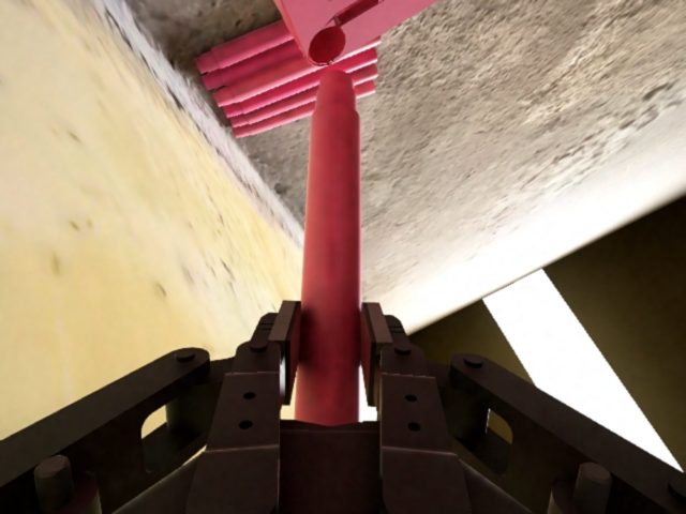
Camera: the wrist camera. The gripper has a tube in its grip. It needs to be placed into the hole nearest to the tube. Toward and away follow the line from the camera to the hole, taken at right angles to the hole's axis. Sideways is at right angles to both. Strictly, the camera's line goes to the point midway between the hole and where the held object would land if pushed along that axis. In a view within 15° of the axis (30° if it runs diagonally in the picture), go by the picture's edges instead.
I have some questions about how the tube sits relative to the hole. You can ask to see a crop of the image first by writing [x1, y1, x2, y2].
[290, 0, 480, 190]
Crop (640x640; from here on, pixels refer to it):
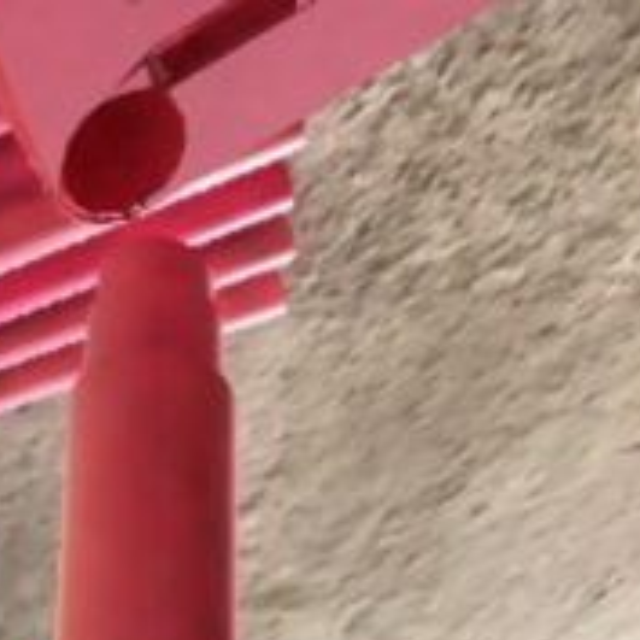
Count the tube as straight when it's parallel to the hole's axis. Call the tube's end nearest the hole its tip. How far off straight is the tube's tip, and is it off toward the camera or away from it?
11.3°, away from the camera
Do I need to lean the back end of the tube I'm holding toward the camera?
No.
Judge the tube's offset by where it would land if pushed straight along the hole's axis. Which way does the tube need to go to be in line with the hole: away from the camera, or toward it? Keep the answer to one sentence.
It needs to go toward the camera.
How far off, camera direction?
3.2 mm too far from the camera.
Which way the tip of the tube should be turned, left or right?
It should be turned to the left.
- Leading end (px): (155, 283)
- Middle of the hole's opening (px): (124, 154)
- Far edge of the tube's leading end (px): (177, 325)
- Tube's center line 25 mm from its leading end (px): (152, 411)
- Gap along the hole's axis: 21.2 mm
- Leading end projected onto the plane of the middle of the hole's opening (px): (100, 191)
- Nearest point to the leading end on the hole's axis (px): (181, 246)
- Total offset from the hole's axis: 6.9 mm
